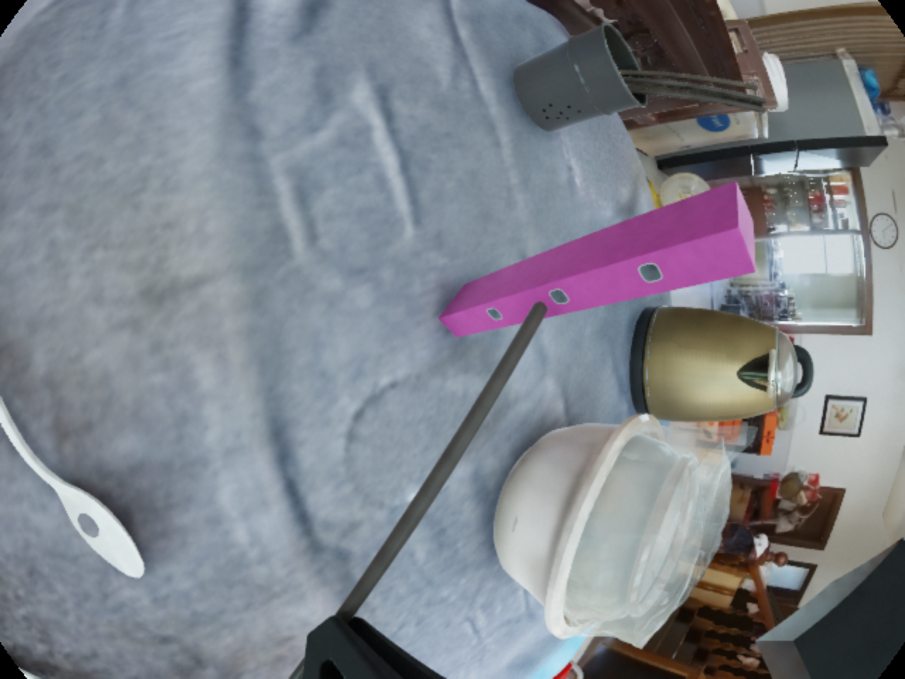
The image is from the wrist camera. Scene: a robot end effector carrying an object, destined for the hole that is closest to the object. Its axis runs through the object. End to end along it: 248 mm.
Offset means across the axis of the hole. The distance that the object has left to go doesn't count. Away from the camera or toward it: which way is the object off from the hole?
toward
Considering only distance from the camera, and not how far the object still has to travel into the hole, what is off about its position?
It is too close to the camera
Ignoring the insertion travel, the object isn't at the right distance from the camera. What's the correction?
Move it farther from the camera.
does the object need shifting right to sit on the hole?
yes
